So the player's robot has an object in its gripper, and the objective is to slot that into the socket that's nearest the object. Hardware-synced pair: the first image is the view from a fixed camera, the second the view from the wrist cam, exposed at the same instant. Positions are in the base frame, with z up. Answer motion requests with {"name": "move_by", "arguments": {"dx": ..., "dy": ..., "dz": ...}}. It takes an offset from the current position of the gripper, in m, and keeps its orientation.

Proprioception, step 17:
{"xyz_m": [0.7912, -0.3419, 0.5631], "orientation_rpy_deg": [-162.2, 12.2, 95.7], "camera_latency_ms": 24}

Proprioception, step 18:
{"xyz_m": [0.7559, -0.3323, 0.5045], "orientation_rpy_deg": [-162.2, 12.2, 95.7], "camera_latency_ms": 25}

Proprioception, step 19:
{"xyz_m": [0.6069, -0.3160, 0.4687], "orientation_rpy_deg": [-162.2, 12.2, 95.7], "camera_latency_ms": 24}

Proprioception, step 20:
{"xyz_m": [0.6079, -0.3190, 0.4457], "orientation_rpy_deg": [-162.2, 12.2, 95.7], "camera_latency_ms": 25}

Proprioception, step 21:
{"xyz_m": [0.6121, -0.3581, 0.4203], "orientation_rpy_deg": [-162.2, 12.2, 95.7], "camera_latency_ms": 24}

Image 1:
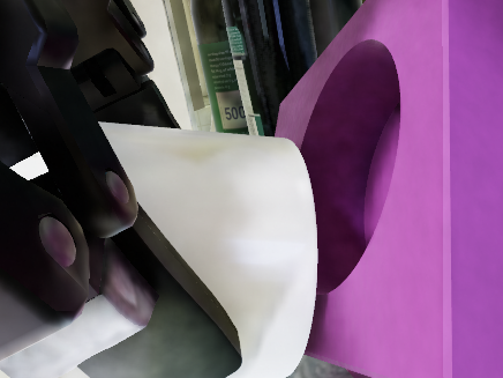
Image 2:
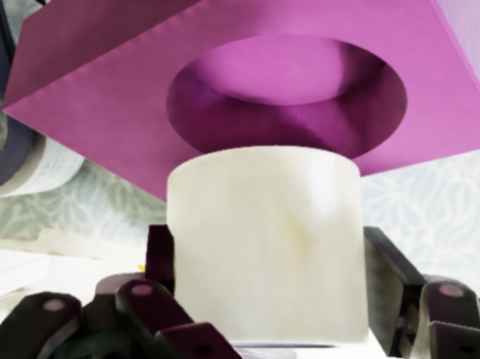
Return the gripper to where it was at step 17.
{"name": "move_by", "arguments": {"dx": 0.1791, "dy": 0.0162, "dz": 0.1428}}

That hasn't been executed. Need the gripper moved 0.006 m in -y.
{"name": "move_by", "arguments": {"dx": 0.0000, "dy": -0.0060, "dz": 0.0000}}
